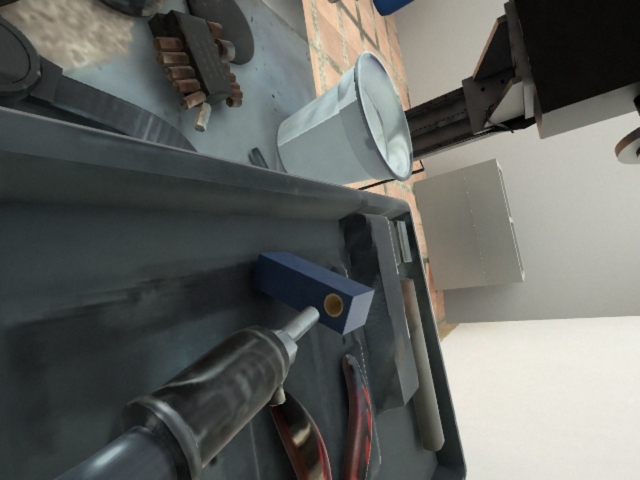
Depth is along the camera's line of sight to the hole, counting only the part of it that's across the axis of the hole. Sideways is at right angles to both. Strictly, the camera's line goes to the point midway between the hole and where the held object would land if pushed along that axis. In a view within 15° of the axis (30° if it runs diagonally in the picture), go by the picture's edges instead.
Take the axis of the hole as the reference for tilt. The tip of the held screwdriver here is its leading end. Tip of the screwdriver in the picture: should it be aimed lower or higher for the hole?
lower
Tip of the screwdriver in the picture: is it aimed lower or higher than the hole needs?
higher
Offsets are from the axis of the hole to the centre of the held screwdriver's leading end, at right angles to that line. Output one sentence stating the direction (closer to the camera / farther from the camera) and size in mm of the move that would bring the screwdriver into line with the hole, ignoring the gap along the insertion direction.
Move it 2.3 mm closer to the camera.
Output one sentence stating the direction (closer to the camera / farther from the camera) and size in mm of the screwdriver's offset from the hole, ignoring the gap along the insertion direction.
The screwdriver is 2.3 mm farther from the camera.
